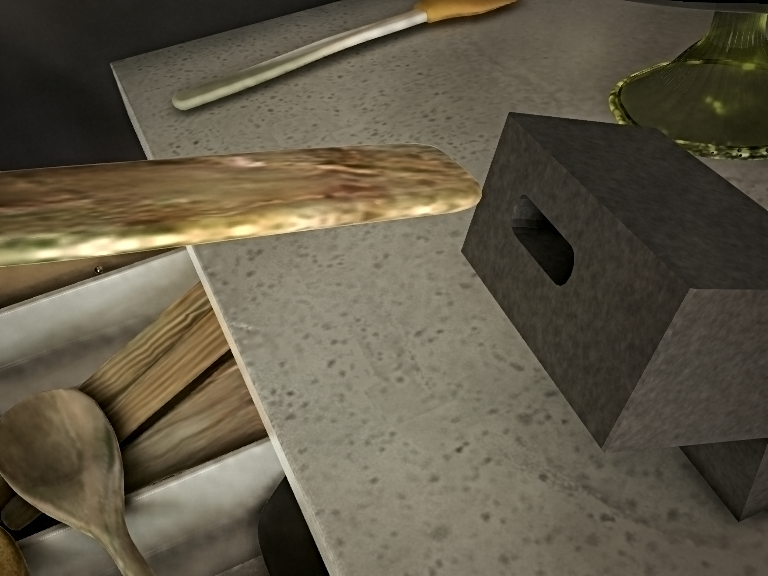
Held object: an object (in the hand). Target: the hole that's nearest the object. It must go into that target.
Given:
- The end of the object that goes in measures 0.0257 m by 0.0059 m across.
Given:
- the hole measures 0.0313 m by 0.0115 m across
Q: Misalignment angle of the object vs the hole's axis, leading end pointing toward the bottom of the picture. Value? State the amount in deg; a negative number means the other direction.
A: -9

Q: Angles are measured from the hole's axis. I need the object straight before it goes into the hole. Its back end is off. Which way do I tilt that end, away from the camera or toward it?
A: Away from the camera.

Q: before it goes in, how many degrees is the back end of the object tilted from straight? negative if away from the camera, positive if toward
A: +9°

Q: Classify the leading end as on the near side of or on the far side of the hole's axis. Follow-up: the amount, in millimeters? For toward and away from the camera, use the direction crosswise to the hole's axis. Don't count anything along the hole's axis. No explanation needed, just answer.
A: Near side, 12.4 mm

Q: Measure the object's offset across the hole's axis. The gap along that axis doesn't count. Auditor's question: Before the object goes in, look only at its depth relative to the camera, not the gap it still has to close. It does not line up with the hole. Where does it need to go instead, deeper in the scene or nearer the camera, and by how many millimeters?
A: Deeper in the scene, 12.4 mm
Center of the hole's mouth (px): (540, 239)
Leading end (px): (461, 173)
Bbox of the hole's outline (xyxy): [511, 195, 573, 284]
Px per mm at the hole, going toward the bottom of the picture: 3.9

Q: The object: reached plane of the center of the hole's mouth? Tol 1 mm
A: No
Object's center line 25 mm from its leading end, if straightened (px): (357, 165)
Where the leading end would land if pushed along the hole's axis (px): (575, 181)
